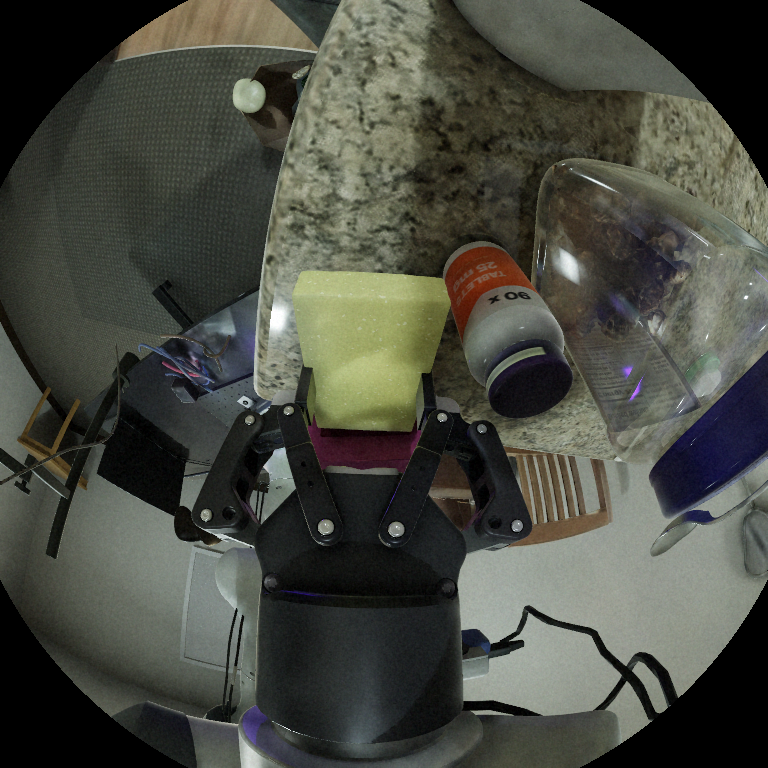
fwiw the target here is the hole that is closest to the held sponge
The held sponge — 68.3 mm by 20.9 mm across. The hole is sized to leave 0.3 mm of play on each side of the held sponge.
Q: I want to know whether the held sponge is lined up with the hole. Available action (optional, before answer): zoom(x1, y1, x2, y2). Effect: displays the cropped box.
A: zoom(240, 220, 500, 480)
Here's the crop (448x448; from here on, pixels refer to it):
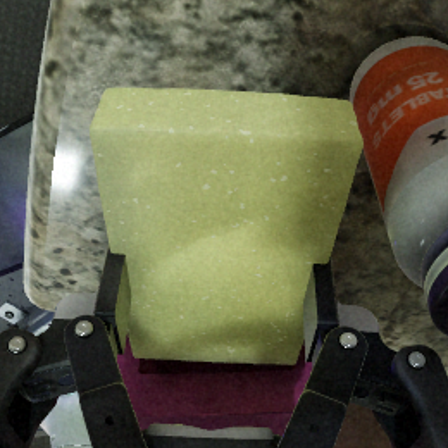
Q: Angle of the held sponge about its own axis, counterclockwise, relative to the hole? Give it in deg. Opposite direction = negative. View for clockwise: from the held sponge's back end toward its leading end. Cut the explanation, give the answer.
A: -0.4
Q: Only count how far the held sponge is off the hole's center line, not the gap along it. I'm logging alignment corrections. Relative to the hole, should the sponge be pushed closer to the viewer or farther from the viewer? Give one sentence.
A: It should be pushed farther from the viewer.
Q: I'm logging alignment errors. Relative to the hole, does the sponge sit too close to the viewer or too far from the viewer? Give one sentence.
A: It sits too close to the viewer.
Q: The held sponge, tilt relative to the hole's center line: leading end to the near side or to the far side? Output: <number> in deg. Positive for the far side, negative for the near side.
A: 4.5
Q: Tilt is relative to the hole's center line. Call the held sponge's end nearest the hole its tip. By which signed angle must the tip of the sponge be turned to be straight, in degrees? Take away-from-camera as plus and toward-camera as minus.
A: -4.5°
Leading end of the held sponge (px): (215, 342)
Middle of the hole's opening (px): (216, 351)
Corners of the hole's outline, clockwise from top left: (143, 334), (293, 328), (296, 370), (137, 374)
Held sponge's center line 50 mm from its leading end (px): (218, 267)
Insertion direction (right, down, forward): [0.05, 0.65, 0.76]
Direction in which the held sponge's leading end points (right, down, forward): [-0.08, 0.61, 0.79]
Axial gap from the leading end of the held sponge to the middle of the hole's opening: 10.1 mm
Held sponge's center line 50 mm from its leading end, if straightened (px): (200, 261)
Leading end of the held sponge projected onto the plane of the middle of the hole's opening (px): (217, 355)
